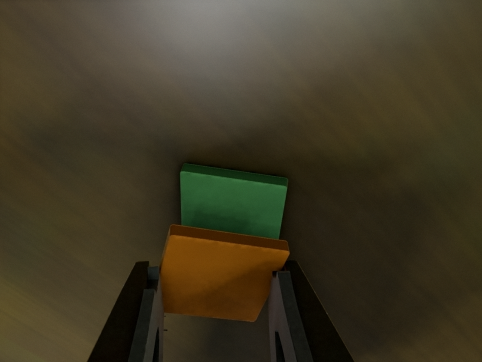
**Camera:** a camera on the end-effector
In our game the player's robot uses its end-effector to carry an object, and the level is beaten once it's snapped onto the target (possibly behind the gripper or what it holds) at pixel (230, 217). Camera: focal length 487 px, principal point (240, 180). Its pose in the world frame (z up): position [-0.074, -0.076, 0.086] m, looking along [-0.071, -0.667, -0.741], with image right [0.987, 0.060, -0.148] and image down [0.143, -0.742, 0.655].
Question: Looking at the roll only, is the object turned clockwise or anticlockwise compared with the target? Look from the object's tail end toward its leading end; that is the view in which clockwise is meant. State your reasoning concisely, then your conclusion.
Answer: Across its leading end, its midline runs from (159, 264) to (269, 277)
Matched to the target, that would run from (158, 272) to (272, 270)
So it's rolled about 13° clockwise
So: clockwise
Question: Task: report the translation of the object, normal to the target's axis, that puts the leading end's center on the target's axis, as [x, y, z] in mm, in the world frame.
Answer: [0.4, -0.1, 0.0]
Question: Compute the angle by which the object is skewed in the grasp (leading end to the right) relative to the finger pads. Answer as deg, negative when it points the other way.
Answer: -1
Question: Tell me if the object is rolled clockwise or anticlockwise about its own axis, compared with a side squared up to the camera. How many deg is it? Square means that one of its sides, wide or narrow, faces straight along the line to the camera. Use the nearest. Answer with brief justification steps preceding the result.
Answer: Across its leading end, its midline runs from (159, 264) to (269, 277)
Square to the camera, that would run from (159, 274) to (272, 267)
So it's rolled about 16° clockwise
So: 16 degrees clockwise
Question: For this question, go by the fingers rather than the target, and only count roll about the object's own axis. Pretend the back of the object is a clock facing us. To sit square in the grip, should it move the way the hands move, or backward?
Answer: It should move backward, 14°.
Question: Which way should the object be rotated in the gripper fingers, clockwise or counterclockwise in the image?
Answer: Counterclockwise
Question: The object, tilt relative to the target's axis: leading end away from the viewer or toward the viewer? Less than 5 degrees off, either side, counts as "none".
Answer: none
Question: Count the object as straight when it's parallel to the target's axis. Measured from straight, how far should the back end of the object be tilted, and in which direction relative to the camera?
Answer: 4°, away from the camera
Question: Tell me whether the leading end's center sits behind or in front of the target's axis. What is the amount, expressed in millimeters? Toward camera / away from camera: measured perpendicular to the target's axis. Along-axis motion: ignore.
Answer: 0.1 mm in front
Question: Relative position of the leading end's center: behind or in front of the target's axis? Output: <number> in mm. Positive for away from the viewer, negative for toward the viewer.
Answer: -0.1
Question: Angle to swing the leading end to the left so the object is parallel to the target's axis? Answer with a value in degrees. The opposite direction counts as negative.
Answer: -12
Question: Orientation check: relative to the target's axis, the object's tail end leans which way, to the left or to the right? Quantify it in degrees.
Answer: 12 degrees right
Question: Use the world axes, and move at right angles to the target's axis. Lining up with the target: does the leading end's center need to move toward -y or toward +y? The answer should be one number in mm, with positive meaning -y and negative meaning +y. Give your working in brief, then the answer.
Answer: Move to the right ≈ 0.4 mm, along [0.99, -0.11, 0.00]
Move away from the viewer ≈ 0.1 mm, along [-0.11, -0.99, 0.00]
y: 0.4 × -0.11 + 0.1 × -0.99 = -0.1 mm
So: 0.1
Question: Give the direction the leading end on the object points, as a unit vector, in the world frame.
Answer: [-0.22, -0.04, -0.97]
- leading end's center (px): (216, 271)
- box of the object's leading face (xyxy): [150, 223, 288, 310]
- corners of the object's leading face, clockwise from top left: (170, 223), (288, 240), (253, 310), (150, 299)
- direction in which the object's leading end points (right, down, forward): [-0.08, -0.64, 0.76]
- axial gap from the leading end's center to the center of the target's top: 16.7 mm
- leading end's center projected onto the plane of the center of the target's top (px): (229, 216)
